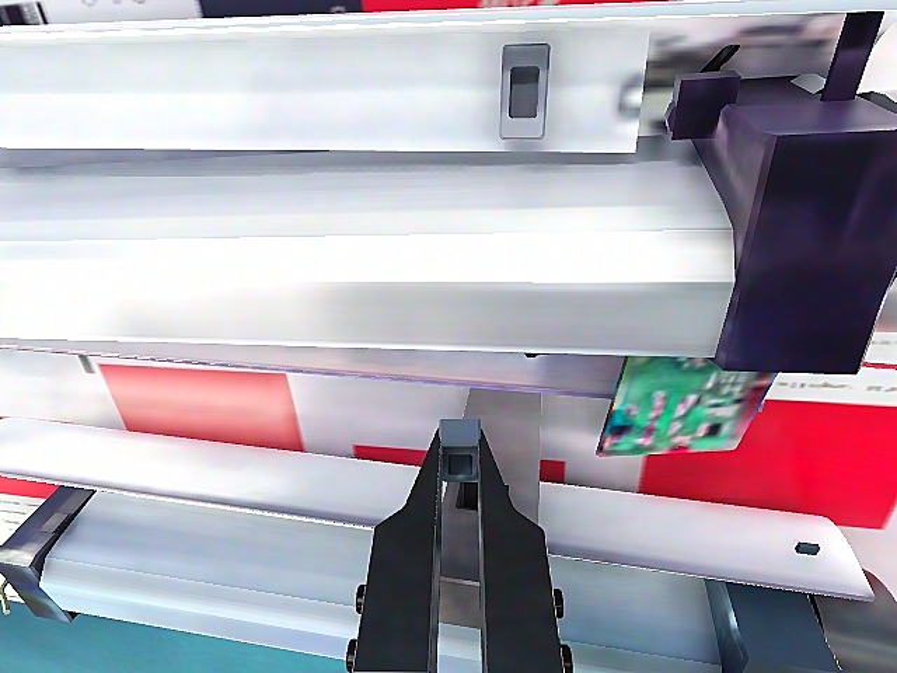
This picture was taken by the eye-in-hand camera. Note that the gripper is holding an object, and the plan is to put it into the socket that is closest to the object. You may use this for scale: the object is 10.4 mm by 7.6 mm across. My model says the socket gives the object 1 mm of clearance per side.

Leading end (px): (460, 470)
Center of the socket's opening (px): (482, 496)
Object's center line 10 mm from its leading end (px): (460, 451)
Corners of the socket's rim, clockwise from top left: (463, 481), (505, 486), (503, 512), (458, 506)
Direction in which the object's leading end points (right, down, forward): [0.03, 0.68, 0.74]
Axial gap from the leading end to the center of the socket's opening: 10.9 mm
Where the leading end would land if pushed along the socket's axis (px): (460, 498)

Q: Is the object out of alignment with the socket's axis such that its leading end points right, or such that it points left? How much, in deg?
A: 0°

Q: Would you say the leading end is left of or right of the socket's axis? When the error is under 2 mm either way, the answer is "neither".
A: Left

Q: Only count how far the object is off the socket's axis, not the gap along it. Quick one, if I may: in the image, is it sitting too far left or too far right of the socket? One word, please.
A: left

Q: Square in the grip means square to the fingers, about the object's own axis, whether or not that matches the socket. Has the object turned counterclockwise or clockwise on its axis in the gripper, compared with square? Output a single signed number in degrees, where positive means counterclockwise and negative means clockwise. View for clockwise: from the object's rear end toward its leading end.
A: 0

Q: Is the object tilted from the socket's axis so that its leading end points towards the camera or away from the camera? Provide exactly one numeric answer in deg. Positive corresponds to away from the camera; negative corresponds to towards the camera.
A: 19

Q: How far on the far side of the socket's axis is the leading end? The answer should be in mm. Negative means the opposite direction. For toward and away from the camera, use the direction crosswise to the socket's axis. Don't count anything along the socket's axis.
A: -1.0

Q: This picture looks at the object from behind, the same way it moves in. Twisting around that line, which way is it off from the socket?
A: Counterclockwise.

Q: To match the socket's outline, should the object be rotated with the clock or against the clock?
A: with

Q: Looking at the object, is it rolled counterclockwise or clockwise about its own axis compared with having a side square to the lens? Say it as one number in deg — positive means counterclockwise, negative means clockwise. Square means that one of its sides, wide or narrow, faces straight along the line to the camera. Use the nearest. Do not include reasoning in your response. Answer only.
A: -1
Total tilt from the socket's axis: 19°
